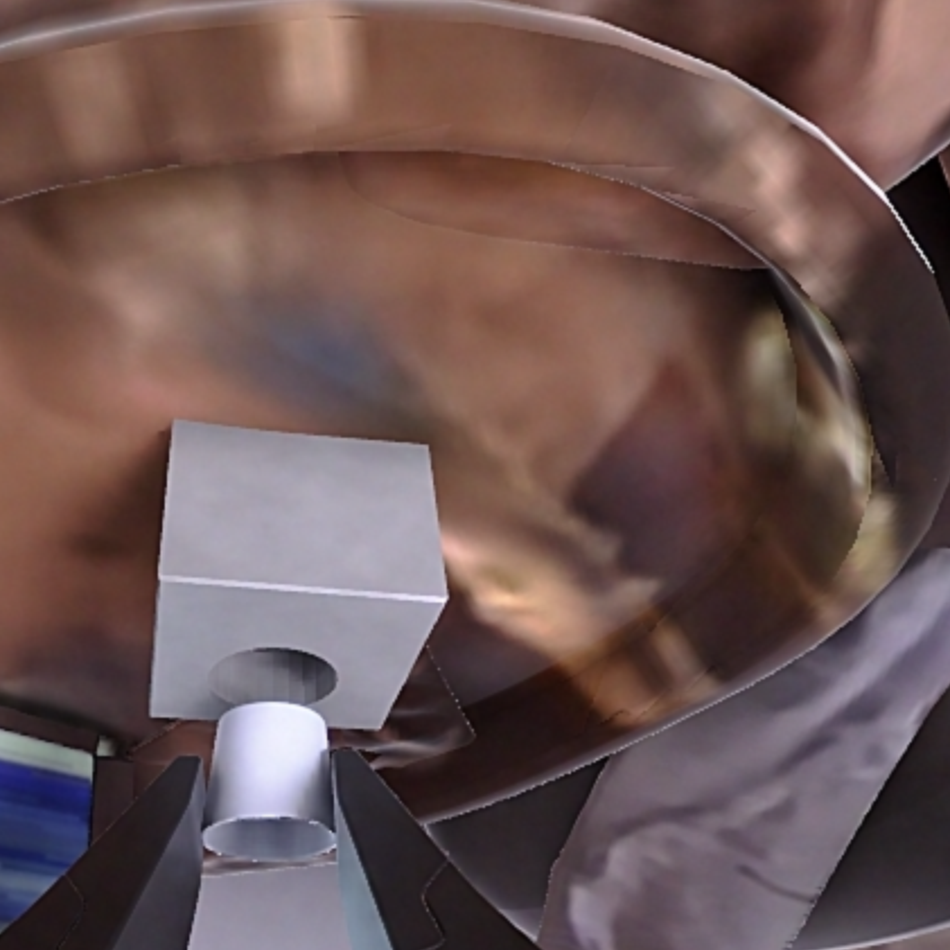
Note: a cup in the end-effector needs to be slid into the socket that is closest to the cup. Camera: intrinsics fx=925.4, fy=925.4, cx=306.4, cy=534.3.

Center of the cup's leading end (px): (272, 724)
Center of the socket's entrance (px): (272, 680)
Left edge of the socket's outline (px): (207, 680)
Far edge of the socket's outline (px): (272, 710)
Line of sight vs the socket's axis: 62°
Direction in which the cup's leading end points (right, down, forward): [0.00, -0.81, 0.59]
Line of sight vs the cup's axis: 65°
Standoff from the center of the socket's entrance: 6.1 mm
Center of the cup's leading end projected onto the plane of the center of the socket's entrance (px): (272, 692)
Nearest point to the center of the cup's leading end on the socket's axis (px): (272, 713)
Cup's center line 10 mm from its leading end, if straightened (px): (271, 781)
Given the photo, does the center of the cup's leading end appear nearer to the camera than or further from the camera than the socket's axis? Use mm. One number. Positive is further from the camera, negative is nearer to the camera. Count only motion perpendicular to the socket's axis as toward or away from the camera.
4.1
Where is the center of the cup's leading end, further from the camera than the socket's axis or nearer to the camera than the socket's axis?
Further
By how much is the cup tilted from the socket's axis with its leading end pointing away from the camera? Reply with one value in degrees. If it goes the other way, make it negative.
-1
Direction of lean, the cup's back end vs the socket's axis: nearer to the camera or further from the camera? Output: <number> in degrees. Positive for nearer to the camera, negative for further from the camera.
-1
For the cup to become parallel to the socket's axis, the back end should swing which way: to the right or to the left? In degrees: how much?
Right, 1°
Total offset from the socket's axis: 4.2 mm
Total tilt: 1°
